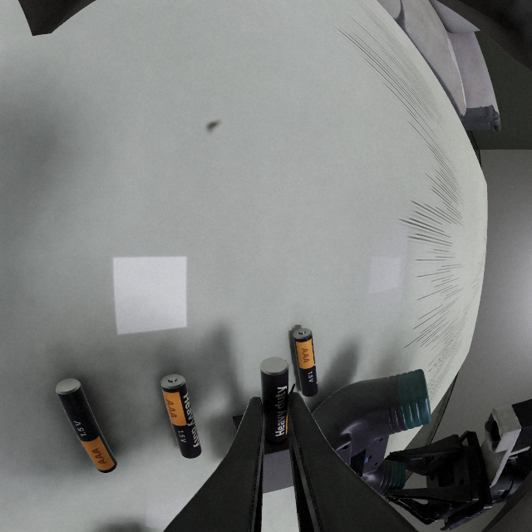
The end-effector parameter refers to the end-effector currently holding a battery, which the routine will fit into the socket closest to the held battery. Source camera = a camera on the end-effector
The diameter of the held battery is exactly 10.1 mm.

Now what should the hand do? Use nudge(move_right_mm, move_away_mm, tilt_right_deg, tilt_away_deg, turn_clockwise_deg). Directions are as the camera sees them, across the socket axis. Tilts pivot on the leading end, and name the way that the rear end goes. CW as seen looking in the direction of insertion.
nudge(0.0, -0.3, 1, 9, 0)
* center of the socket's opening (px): (275, 437)
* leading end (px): (275, 435)
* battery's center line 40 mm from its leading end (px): (274, 373)
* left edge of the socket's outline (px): (263, 437)
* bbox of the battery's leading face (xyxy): [264, 427, 286, 443]
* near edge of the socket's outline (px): (275, 445)
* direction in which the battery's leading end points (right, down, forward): [0.03, 0.95, 0.32]
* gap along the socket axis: 1 mm
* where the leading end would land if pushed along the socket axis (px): (275, 437)
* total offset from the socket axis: 0 mm
